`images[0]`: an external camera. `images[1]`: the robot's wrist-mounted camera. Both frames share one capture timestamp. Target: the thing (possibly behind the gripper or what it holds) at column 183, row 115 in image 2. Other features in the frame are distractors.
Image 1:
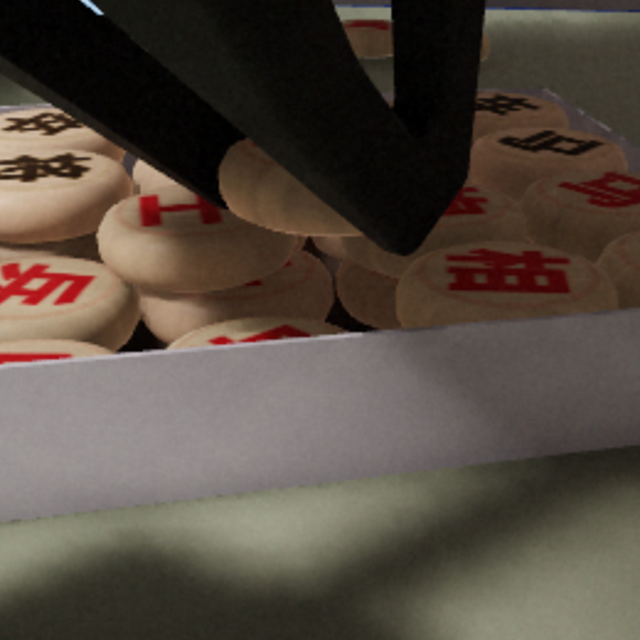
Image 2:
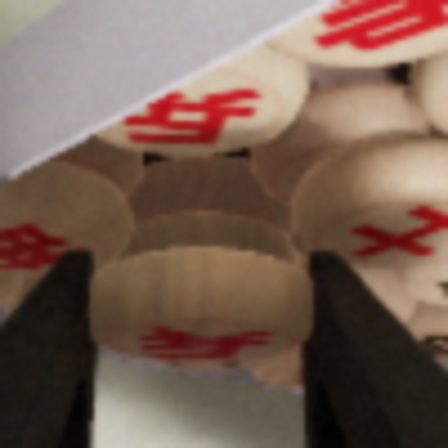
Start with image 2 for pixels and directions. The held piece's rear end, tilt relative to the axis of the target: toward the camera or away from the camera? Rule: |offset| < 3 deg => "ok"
ok
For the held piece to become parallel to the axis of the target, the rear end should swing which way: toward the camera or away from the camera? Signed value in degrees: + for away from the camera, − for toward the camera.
-1
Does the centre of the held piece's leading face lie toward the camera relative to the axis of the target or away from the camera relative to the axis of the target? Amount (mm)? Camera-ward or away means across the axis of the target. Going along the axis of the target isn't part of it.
Away, 15 mm
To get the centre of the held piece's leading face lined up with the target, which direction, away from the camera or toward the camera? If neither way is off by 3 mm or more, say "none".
Toward
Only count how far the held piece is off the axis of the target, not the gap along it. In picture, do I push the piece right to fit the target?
No
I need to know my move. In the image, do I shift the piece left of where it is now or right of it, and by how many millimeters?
Left of it, 2 mm
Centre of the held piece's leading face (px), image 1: [330, 209]
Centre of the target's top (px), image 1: [266, 352]
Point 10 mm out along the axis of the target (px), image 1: [263, 272]
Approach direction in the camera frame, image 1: [-0.03, 0.93, 0.36]
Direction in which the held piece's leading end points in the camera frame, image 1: [-0.04, 0.94, 0.34]
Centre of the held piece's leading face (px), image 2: [200, 276]
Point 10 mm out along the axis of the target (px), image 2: [182, 202]
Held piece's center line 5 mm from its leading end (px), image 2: [200, 318]
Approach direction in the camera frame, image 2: [0.01, -0.84, 0.55]
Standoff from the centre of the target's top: 13 mm
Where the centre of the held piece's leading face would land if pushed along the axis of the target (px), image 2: [200, 170]
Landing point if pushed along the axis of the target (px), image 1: [331, 308]
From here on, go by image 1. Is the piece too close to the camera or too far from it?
Too far
